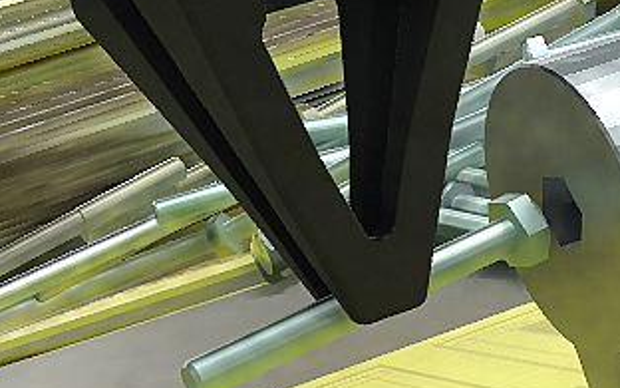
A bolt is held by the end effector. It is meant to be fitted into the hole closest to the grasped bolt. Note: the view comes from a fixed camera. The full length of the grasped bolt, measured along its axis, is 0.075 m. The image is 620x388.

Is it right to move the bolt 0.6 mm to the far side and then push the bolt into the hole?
Not yet. That move goes the wrong way. Swing the bolt's back end 5° toward the top of the picture and 2° to the far side, pivoting on its leading end. Move the bolt 0.6 mm to the near side. Then slide it straight in.

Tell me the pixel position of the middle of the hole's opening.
(561, 212)

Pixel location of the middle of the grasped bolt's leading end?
(531, 224)

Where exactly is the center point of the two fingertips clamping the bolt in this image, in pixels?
(380, 316)

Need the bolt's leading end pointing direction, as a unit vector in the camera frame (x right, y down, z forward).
[0.84, -0.36, 0.40]

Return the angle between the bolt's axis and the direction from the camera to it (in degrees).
62

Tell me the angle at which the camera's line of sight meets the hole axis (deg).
63

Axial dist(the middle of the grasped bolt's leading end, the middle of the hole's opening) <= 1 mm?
no

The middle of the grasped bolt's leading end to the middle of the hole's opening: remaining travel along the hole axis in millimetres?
6.6 mm

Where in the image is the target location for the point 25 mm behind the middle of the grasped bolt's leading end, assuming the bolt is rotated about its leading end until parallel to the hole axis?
(416, 264)

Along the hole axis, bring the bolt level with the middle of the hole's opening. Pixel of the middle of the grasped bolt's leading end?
(560, 214)
